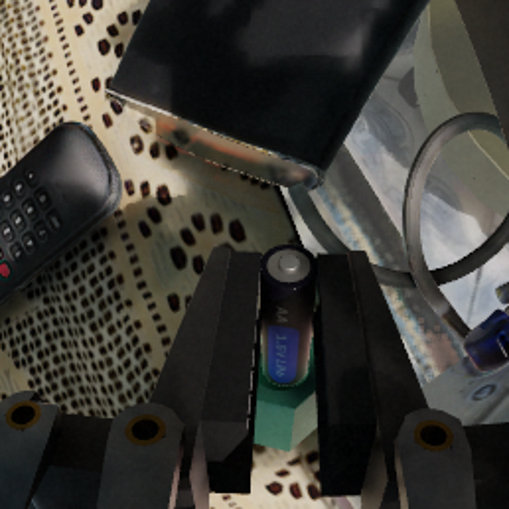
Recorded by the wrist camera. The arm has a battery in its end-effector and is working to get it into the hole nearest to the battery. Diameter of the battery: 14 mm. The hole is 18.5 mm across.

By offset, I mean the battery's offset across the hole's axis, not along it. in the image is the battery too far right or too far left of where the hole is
too far right
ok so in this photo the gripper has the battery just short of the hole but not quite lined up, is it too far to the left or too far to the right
too far to the right
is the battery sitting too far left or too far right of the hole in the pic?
too far right
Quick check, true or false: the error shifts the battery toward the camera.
True
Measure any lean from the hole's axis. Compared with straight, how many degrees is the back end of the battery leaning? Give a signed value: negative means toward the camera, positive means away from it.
-6°
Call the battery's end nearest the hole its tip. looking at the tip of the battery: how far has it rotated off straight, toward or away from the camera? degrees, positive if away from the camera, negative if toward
+6°
